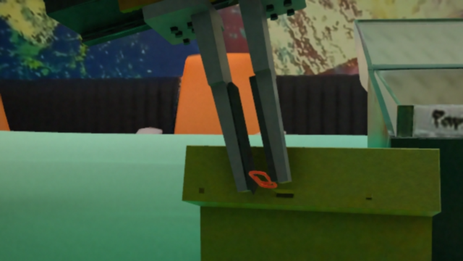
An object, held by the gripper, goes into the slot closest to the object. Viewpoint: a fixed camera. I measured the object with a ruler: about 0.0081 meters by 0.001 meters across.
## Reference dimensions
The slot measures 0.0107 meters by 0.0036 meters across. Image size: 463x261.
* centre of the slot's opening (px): [282, 193]
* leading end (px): [269, 187]
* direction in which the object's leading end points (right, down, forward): [0.25, 0.31, 0.92]
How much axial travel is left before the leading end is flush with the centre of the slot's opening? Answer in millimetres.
Unclear when looking along the axis: about 0 to 25 mm. A side view would settle it.
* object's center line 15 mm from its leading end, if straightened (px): [263, 182]
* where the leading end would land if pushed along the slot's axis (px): [272, 188]
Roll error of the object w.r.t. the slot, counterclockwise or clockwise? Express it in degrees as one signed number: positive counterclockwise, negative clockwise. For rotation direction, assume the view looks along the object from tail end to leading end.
-1.4
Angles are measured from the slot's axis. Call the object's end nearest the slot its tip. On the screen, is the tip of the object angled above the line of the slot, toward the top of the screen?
No
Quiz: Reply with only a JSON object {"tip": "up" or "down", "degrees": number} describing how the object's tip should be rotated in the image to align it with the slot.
{"tip": "up", "degrees": 5.2}
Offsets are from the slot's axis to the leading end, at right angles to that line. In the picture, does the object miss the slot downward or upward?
It misses upward in the picture.
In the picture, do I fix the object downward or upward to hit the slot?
Fix it downward in the picture.
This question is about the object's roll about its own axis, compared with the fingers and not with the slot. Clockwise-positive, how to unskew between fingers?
-15.1°
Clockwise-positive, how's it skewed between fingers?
+15.1°
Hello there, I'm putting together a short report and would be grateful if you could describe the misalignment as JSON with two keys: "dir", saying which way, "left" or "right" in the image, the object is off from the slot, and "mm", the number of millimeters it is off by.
{"dir": "left", "mm": 4.4}
